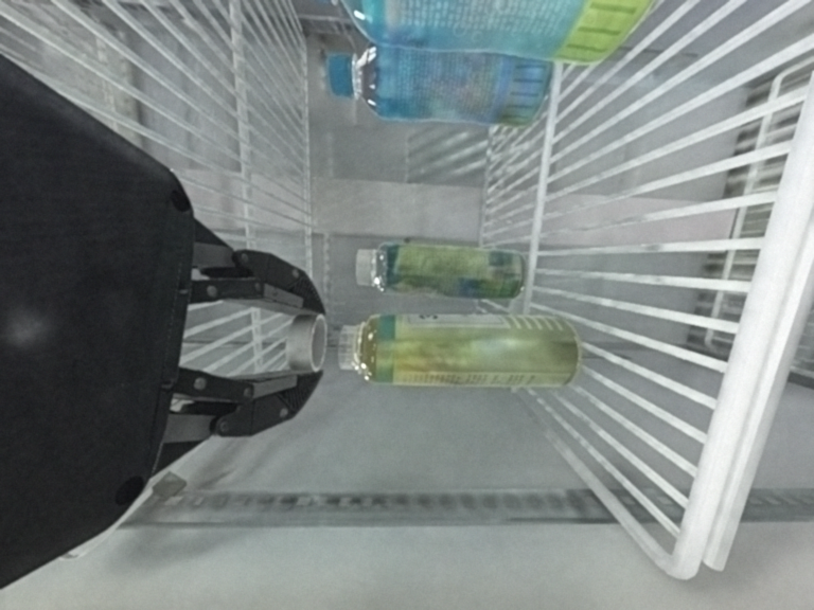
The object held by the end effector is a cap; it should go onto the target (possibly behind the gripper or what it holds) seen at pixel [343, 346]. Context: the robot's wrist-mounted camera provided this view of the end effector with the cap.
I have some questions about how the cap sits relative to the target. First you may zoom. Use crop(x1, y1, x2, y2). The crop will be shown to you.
crop(270, 290, 380, 400)
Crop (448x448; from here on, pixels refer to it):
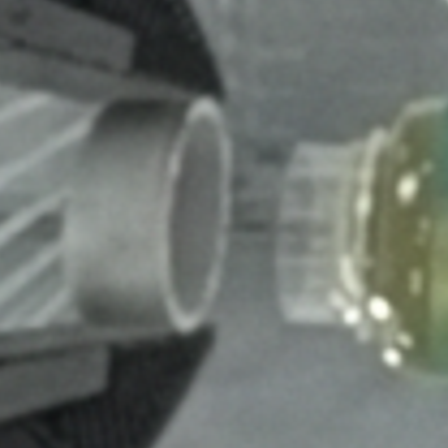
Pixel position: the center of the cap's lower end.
[200, 213]
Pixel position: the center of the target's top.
[295, 229]
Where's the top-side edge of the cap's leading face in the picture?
[209, 98]
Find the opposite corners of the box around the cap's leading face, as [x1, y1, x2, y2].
[164, 98, 228, 331]
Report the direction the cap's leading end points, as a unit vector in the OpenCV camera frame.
[1.00, 0.04, 0.08]
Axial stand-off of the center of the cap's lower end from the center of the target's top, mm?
12.7 mm
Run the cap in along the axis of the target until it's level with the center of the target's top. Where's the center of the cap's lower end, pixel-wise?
[273, 215]
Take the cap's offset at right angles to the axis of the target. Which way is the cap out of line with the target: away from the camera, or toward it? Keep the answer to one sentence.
It is out of line toward the camera.
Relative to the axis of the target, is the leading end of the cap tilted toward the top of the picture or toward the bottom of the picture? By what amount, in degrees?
0°
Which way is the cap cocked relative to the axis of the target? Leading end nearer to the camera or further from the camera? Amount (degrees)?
further, 1°
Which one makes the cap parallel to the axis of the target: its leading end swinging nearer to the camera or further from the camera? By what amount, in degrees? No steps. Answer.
nearer, 1°
